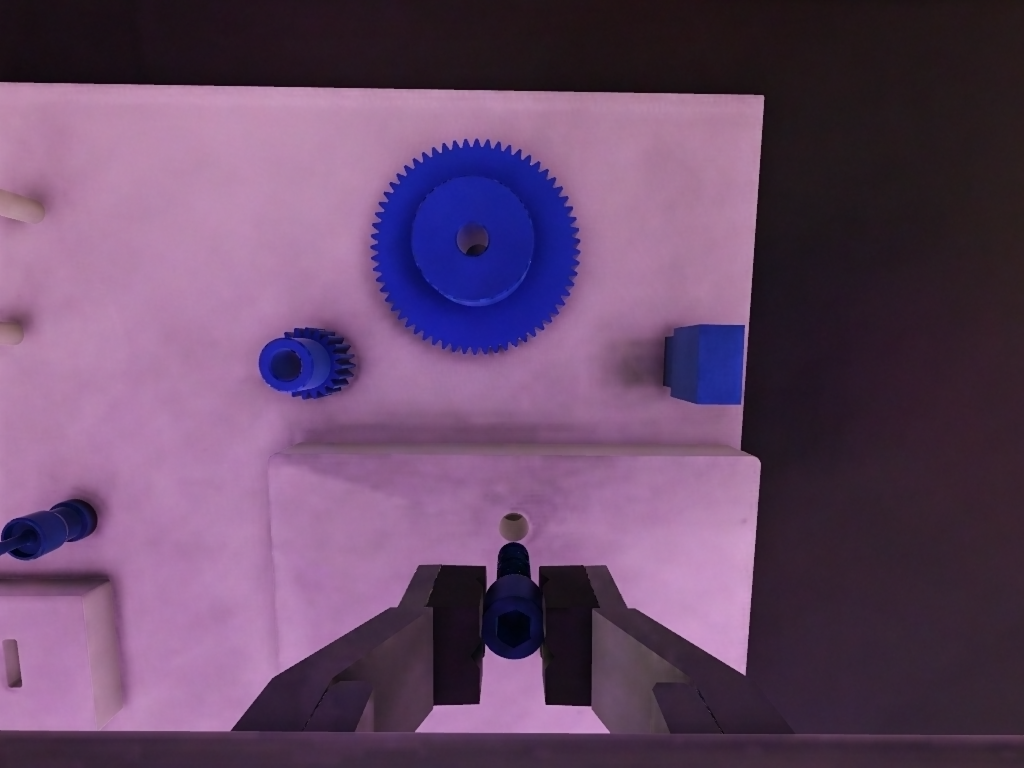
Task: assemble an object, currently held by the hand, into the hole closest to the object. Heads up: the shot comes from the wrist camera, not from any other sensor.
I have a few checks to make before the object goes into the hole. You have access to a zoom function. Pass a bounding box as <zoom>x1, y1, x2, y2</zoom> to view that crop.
<zoom>430, 500, 600, 670</zoom>
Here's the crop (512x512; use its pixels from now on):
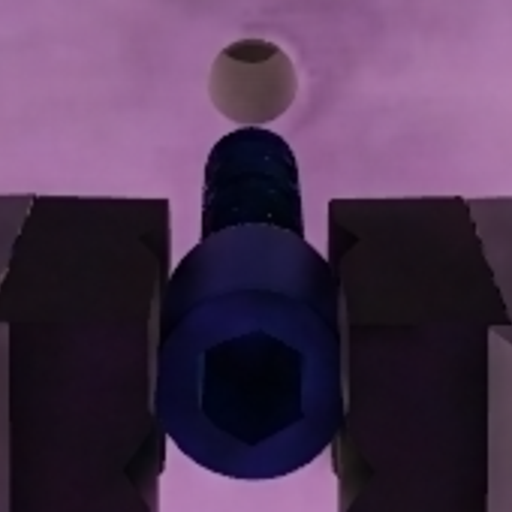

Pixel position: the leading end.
x=251, y=169

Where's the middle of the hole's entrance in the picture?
x=252, y=82

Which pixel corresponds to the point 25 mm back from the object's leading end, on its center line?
x=249, y=362

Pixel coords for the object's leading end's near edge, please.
x=249, y=122

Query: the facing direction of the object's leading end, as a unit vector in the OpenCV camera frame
[0.01, -0.04, 1.00]

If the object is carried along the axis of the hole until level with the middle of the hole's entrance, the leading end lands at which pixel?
x=248, y=80

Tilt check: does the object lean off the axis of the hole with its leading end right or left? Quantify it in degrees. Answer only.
right, 1°

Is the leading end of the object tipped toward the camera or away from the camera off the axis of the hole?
away

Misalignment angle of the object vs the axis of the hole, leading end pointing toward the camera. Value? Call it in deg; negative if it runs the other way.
-3
